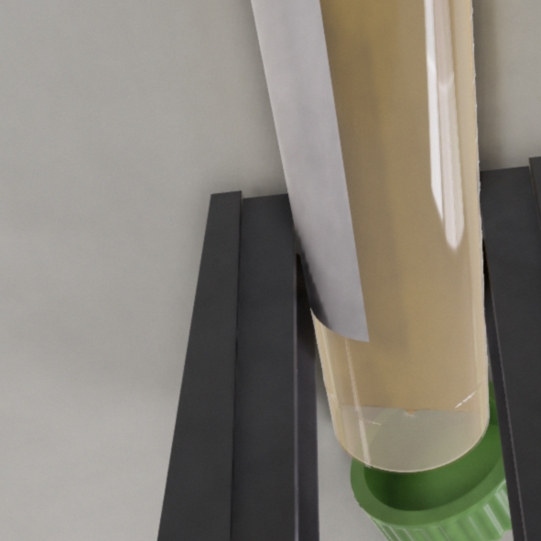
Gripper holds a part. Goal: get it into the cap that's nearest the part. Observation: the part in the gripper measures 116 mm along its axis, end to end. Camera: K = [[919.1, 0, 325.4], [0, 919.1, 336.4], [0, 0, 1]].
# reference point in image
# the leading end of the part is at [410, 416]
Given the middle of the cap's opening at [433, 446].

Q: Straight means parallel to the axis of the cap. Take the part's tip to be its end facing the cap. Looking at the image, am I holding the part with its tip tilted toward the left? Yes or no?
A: Yes

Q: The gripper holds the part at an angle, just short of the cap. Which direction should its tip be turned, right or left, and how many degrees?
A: Right, 18 degrees

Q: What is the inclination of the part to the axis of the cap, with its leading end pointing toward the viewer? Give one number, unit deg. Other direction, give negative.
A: -7

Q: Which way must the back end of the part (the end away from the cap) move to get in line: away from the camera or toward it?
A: Away from the camera
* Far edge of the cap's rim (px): [406, 404]
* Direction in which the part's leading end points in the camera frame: [0.14, 0.76, 0.63]
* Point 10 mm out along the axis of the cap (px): [410, 411]
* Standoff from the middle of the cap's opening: 9.3 mm
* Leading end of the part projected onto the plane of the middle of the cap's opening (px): [431, 448]
